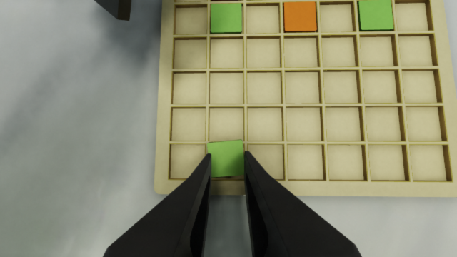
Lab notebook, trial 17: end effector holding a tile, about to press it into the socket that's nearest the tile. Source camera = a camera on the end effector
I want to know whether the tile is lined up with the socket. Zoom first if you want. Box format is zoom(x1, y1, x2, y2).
zoom(180, 110, 280, 210)
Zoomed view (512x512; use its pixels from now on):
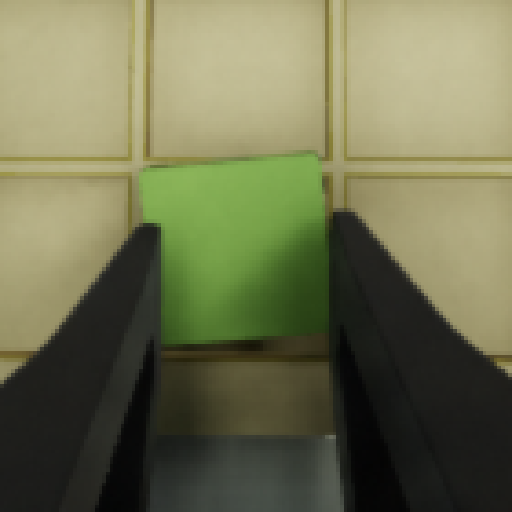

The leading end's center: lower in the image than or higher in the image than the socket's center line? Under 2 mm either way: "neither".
Higher

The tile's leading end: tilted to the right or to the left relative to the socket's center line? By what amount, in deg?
Hard to tell from this view: somewhere between 9 degrees left and 23 degrees right. I'd look again from closer, or from another side.

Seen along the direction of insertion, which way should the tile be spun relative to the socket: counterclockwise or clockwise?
It should be spun clockwise.

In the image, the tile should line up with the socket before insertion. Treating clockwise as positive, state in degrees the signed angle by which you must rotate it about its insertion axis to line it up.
+5°

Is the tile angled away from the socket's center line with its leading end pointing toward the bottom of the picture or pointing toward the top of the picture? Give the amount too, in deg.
Can't tell exactly from this view: probably between 34 degrees up and 3 degrees up. A closer look or another angle would help.

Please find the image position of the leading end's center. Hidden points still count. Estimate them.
[239, 244]

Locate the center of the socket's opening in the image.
[237, 266]

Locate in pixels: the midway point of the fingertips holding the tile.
[245, 252]

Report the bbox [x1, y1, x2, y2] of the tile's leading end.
[141, 148, 335, 337]

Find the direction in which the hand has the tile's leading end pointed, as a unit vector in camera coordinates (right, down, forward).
[0.05, -0.09, 0.99]

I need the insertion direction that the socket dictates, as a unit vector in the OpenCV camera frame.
[0.03, 0.10, 1.00]

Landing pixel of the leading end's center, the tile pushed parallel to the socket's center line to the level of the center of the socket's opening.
[240, 242]

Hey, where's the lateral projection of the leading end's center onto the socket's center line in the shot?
[236, 268]

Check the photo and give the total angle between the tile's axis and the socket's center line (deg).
11
